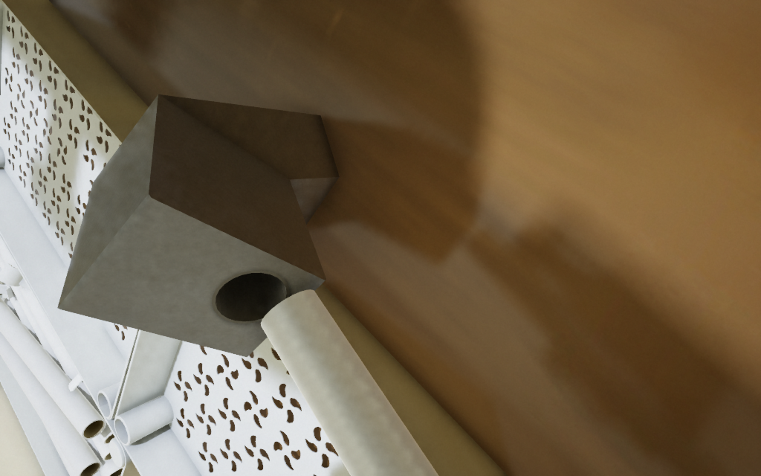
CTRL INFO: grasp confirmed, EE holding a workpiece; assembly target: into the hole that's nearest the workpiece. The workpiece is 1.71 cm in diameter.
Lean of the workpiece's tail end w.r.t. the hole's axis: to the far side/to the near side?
Far side
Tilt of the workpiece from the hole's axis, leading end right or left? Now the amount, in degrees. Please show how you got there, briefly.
Leading end at (288, 308)
30 mm back along its center line: (348, 402)
If it were straight, that would be at (313, 405)
The difference has a component of 38.4 px right
At about 4.22 px/mm, that's 38.4 / 4.22 = 9.1 mm
Its tail end leans asin(9.1 / 30) = 18° that way, so its leading end points left
Final answer: 18° left
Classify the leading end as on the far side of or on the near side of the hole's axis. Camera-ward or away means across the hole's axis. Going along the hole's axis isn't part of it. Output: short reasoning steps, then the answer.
Leading end at (288, 308), hole at (252, 298)
Gap along the axis ≈ 4.8 mm
Pushed straight in, it lands at (285, 296)
Its miss has a component of 6.2 px to the far side
Scale that way ≈ 2.42 px/mm
Offset = 6.2 / 2.42 = 2.6 mm
Final answer: Far side
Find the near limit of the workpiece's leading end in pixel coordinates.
(291, 295)
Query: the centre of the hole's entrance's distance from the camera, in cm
12.1 cm
